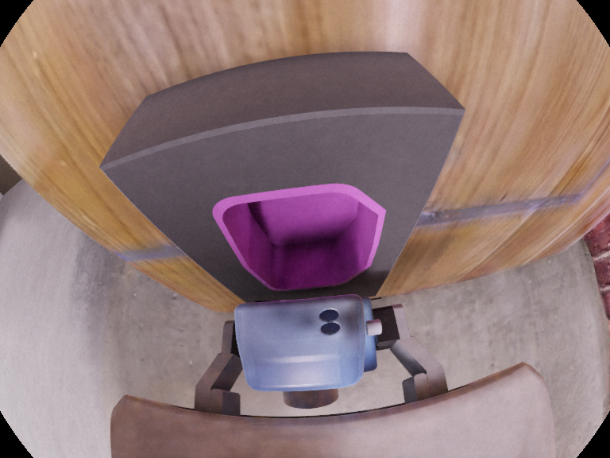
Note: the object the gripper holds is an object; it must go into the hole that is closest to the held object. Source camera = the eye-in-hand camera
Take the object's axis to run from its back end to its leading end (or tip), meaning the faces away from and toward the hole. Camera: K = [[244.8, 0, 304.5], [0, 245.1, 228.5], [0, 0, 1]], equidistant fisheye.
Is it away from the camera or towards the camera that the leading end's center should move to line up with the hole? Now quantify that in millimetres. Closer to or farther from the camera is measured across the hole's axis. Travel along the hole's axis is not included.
16.0 mm towards
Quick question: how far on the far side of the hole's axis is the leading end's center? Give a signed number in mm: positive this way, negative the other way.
16.0
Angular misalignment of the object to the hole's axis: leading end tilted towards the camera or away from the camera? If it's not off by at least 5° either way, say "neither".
Towards
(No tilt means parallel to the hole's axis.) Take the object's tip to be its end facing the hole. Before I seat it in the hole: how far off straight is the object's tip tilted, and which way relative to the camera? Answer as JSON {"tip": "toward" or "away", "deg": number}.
{"tip": "toward", "deg": 13}
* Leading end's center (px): (311, 300)
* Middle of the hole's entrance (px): (308, 257)
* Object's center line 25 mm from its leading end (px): (315, 351)
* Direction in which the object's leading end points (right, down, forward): [-0.09, -0.94, 0.32]
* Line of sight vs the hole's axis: 66°
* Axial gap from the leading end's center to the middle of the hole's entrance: 15.1 mm
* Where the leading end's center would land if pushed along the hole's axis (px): (308, 270)
